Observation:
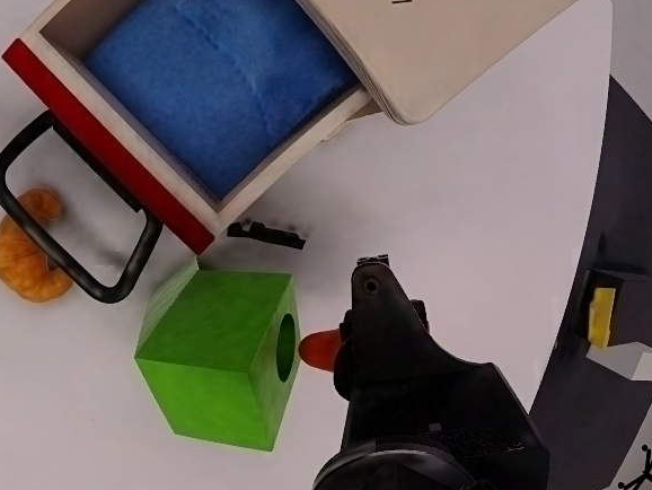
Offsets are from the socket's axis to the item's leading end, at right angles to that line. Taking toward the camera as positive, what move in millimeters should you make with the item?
5 mm

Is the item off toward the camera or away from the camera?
away from the camera
